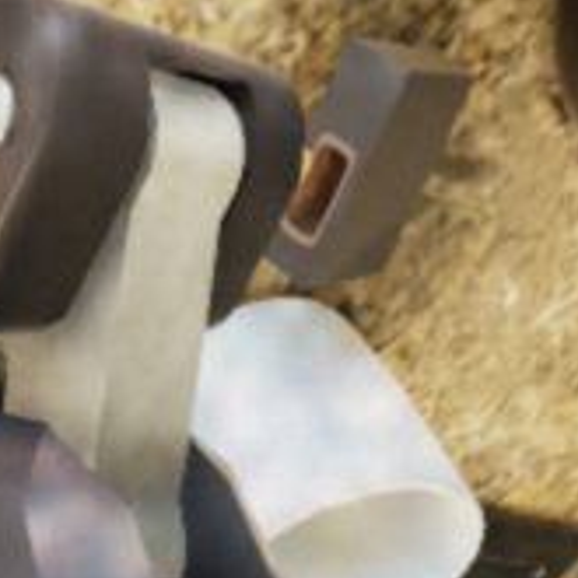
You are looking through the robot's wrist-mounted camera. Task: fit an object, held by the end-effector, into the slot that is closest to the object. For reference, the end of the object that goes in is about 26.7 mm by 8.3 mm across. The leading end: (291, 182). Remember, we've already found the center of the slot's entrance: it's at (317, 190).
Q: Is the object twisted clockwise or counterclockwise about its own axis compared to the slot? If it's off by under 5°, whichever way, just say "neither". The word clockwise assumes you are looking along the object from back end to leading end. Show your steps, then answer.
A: Across its leading end, its midline runs from (275, 213) to (307, 151)
Matched to the slot, that would run from (275, 213) to (307, 151)
So it's rolled about 0°
Answer: neither
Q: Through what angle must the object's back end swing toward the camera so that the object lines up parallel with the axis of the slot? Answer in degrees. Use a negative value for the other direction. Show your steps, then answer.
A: Leading end at (291, 182)
10 mm back along its center line: (274, 183)
If it were straight, that would be at (271, 184)
The difference has a component of 2.7 px toward the camera
At about 2.54 px/mm, that's 2.7 / 2.54 = 1.1 mm
Its back end leans asin(1.1 / 10) = 6° that way, so its leading end points away from the camera
Answer: -6
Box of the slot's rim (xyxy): [284, 139, 351, 240]
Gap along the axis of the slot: 17.2 mm
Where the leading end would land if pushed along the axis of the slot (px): (323, 180)
